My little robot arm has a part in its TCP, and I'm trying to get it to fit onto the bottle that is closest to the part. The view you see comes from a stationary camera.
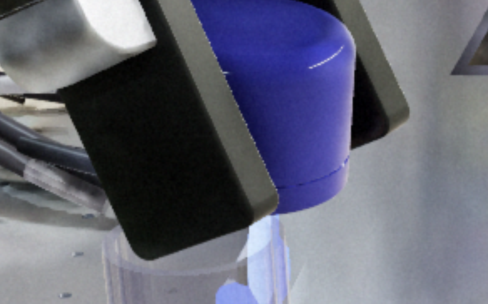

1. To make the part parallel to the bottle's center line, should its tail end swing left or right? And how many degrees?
7.3° left
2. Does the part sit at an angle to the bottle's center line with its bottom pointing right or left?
Left
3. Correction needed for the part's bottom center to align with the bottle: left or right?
Left
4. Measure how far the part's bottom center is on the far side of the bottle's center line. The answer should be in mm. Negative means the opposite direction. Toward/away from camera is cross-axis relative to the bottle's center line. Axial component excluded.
11.6
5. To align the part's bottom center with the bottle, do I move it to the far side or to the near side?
Near side
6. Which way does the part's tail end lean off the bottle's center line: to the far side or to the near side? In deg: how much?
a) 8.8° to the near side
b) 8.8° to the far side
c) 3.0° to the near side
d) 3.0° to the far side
c
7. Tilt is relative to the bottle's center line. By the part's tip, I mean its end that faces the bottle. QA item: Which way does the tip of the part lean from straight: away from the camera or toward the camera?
The tip leans 3.0° away from the camera.
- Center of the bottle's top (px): [193, 238]
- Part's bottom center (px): [236, 171]
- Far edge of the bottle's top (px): [191, 204]
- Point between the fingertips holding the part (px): [279, 194]
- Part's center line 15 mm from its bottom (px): [241, 71]
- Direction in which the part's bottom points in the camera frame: [-0.03, 0.91, 0.42]
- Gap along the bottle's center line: 4.8 mm
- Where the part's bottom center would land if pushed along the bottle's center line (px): [239, 202]
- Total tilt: 7.9°
